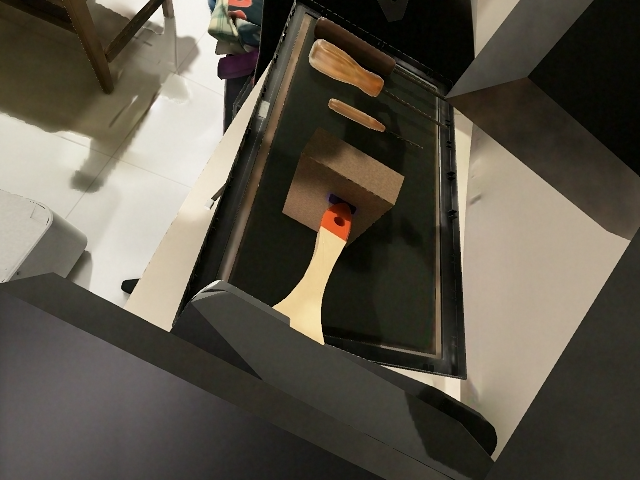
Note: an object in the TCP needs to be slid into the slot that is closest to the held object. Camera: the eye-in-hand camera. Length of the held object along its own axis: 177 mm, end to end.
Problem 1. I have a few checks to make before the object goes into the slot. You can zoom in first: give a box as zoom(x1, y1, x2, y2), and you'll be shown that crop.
zoom(300, 180, 430, 310)
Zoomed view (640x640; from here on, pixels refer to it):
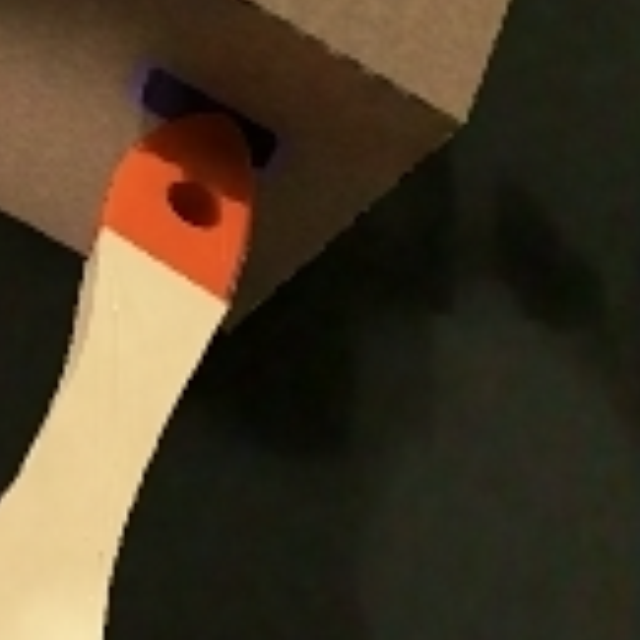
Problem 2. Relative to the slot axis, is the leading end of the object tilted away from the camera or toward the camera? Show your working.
If it were straight, the object would be seen about 55° from end-on
It's seen about 41° from end-on
Its back end leans 55 - 41 = 14° toward the camera, so its leading end points away from the camera
=> away
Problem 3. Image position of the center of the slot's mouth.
[208, 121]
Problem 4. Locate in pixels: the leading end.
[222, 130]
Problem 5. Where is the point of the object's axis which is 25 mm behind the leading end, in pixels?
[171, 232]
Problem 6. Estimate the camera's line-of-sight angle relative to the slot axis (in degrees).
54
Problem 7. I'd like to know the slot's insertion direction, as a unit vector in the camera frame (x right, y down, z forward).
[0.40, -0.80, 0.44]
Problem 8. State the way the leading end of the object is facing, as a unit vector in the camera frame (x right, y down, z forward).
[0.36, -0.69, 0.63]
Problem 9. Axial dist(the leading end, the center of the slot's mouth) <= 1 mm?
yes
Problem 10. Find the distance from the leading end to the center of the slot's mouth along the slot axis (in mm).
0.8
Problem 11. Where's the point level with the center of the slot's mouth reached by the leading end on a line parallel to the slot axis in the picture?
[223, 126]
